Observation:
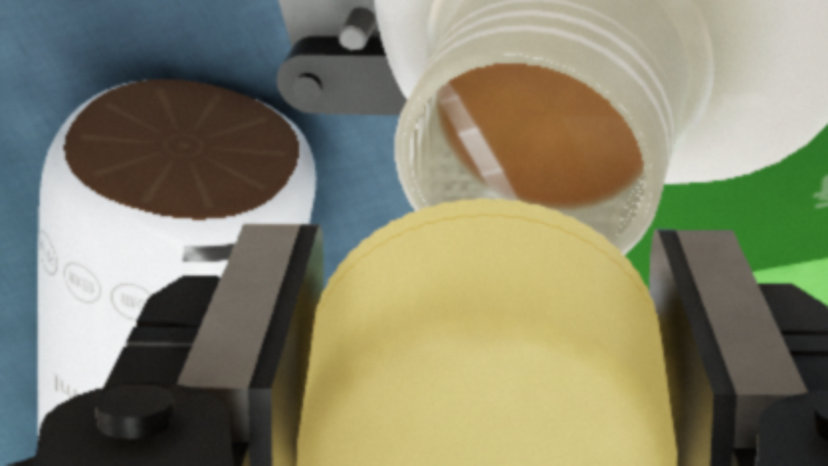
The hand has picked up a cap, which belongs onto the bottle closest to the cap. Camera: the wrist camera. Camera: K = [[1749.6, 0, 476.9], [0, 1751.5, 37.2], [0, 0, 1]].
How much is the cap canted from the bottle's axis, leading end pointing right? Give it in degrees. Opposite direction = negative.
-11

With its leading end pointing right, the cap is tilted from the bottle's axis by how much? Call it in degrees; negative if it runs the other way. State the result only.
-11

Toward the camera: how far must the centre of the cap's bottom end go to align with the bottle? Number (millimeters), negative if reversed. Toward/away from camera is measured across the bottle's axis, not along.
7.2

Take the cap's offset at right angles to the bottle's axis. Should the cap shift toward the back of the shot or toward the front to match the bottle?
Toward the front

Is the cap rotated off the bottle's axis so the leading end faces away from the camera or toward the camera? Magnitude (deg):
Away, 8°

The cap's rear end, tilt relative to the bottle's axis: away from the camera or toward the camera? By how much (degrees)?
Toward, 8°
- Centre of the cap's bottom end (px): [485, 347]
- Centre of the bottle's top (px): [525, 168]
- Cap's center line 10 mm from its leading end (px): [486, 418]
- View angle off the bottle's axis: 36°
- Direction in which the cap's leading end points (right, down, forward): [0.00, -0.42, 0.91]

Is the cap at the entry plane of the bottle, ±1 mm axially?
No
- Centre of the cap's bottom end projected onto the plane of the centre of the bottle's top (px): [526, 233]
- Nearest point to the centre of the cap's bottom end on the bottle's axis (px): [484, 279]
